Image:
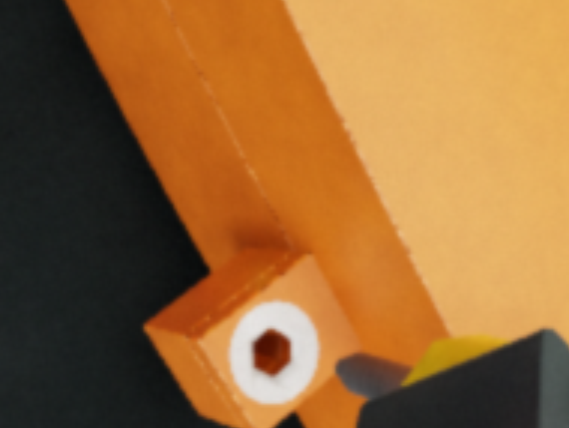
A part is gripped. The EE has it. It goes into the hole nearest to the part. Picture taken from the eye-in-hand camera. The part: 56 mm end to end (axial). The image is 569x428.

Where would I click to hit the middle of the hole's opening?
[274, 353]
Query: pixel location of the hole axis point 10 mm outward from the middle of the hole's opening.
[310, 361]
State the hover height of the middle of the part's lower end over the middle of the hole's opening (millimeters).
27.7 mm
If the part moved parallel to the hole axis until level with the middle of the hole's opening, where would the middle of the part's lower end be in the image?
[235, 343]
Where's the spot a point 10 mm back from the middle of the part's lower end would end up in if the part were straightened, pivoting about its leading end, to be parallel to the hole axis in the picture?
[391, 378]
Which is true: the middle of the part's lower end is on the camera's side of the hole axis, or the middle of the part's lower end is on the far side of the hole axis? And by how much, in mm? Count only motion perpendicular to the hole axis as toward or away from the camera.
Camera's side, 6.6 mm
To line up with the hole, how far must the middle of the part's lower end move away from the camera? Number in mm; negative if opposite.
6.6
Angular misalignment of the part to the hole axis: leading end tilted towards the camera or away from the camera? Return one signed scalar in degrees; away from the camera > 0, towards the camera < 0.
2
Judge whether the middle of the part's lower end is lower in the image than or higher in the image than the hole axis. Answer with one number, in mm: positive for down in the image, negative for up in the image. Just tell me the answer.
-0.1
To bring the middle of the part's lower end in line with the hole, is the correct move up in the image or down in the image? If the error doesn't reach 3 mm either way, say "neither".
neither
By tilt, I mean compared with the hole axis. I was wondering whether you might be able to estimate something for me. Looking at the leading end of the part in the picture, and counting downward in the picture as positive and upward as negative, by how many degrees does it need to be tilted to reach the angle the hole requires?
+3°
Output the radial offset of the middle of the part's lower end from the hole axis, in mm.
6.6 mm
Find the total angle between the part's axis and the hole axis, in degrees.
4 degrees
